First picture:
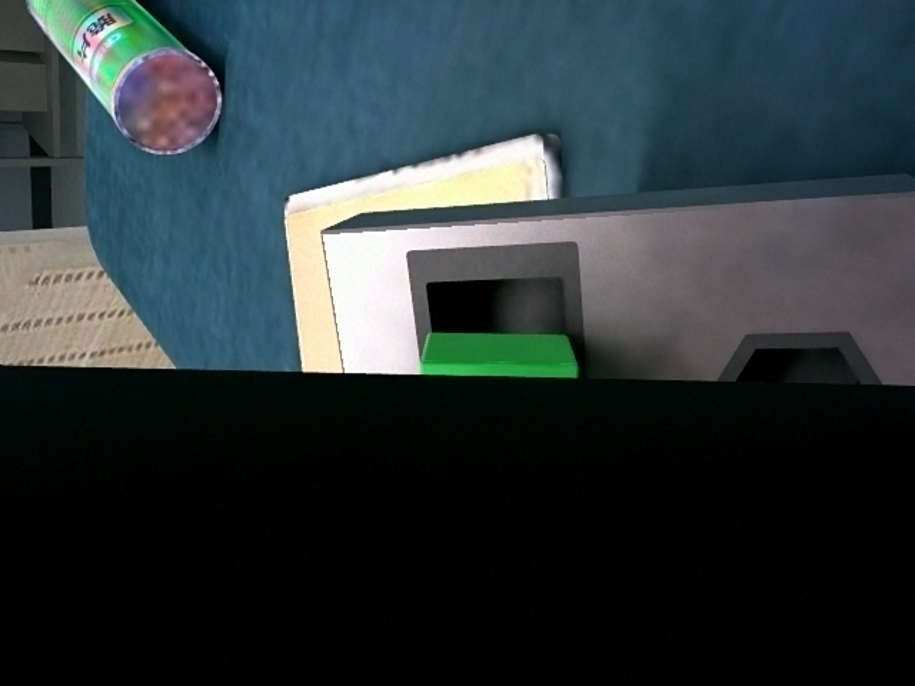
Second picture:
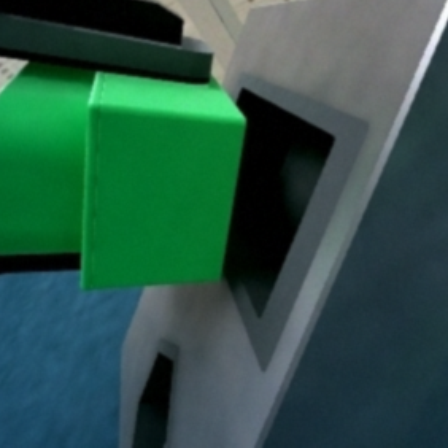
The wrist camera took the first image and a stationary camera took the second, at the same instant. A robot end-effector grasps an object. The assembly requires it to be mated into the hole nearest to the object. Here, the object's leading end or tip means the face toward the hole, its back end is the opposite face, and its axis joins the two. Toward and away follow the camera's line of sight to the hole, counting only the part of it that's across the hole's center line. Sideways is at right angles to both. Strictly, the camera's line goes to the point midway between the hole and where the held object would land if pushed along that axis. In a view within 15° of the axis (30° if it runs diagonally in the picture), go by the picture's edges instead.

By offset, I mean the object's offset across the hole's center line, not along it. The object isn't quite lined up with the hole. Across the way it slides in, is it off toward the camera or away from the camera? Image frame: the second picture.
away

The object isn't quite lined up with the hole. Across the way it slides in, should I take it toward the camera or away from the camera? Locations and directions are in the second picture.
toward

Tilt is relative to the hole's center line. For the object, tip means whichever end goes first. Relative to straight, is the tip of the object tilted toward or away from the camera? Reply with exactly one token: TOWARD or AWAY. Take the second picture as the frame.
TOWARD

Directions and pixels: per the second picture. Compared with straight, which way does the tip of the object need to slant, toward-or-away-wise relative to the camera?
Away from the camera

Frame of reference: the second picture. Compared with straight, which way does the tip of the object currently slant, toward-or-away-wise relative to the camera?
Toward the camera

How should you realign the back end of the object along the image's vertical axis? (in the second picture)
Tilt it up

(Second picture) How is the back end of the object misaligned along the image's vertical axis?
Tilted down

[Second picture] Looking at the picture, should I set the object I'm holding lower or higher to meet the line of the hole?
lower

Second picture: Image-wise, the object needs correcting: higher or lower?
Lower
